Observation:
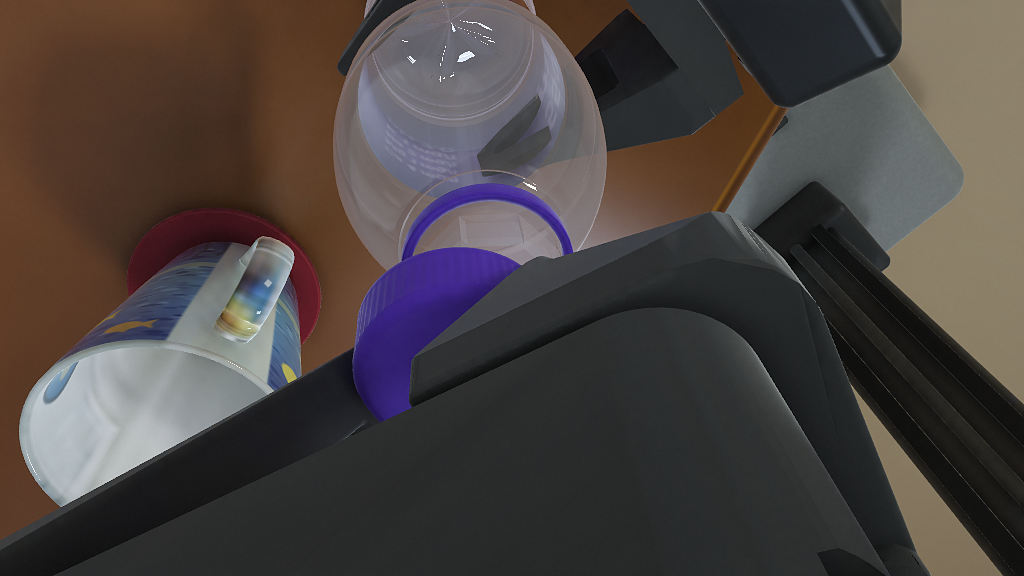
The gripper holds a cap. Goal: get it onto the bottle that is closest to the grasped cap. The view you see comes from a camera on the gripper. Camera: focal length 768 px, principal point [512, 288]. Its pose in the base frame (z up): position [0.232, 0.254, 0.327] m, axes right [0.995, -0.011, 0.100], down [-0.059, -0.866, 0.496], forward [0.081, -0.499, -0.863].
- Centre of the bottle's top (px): [493, 303]
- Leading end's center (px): [455, 327]
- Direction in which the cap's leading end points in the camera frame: [-0.12, -0.59, 0.80]
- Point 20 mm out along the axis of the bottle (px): [504, 379]
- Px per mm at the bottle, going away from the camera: 5.5
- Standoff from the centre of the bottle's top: 3.4 mm
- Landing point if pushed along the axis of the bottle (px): [454, 315]
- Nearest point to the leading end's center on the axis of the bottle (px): [494, 314]
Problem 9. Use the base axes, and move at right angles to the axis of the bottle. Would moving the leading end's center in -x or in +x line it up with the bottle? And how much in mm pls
+x, 6.0 mm
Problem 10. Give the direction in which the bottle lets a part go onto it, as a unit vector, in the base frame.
[0.00, 0.00, -1.00]
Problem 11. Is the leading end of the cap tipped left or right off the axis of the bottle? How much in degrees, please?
Left, 1°
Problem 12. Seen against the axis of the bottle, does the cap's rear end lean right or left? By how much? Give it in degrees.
Right, 1°
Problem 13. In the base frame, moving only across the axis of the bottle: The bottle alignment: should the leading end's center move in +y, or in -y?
+y
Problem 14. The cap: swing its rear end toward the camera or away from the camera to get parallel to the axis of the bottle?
Toward
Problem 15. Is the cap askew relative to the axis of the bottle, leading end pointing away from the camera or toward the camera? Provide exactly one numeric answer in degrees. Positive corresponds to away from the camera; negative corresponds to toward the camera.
-7
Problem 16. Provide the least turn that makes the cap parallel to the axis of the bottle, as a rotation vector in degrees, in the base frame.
[-7, -1, 0]
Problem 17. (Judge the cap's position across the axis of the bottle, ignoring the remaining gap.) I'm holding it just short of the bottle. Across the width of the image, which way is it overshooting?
To the left.
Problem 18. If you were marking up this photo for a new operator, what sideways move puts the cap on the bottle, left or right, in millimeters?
Right, 6.1 mm
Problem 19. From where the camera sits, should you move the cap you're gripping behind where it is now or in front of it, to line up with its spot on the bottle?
In front
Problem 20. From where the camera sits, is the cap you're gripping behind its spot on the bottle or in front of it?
Behind
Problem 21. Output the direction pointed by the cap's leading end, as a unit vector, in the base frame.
[-0.02, 0.11, -0.99]
